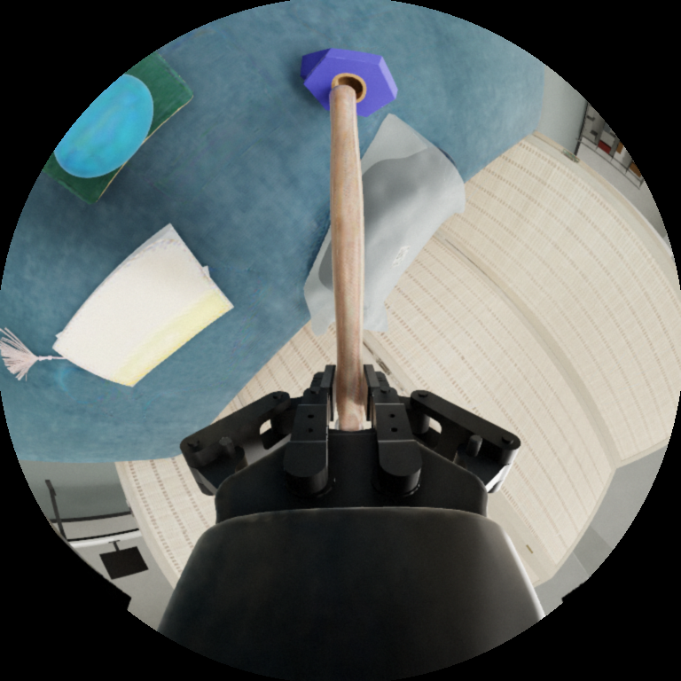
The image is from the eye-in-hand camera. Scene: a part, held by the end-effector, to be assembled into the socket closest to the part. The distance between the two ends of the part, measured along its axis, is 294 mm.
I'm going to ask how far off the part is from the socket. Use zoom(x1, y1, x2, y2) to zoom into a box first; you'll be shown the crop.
zoom(260, 50, 400, 190)
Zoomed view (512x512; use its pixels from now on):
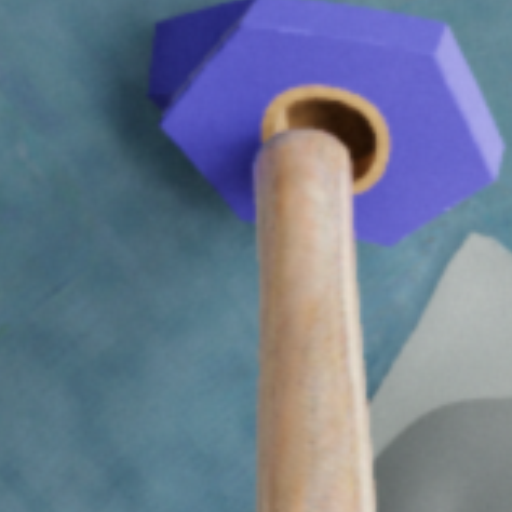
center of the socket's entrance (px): (324, 143)
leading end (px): (302, 166)
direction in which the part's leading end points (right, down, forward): [-0.02, -0.99, -0.14]
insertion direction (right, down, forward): [0.22, -0.96, -0.14]
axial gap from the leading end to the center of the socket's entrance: 2.3 mm
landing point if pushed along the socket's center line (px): (304, 161)
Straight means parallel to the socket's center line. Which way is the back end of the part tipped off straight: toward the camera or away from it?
The back end is tipped toward the camera.
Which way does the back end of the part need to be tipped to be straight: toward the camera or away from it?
The back end needs to be tipped away from the camera.
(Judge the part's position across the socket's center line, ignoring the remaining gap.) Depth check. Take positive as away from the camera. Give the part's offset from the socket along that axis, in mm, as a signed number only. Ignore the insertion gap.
+7.8
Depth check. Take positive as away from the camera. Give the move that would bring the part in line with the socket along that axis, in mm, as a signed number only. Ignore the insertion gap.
-7.8
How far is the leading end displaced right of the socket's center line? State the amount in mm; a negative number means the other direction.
-2.6
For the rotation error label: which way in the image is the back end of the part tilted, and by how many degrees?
Right, 14°
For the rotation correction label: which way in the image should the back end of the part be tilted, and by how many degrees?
Left, 14°
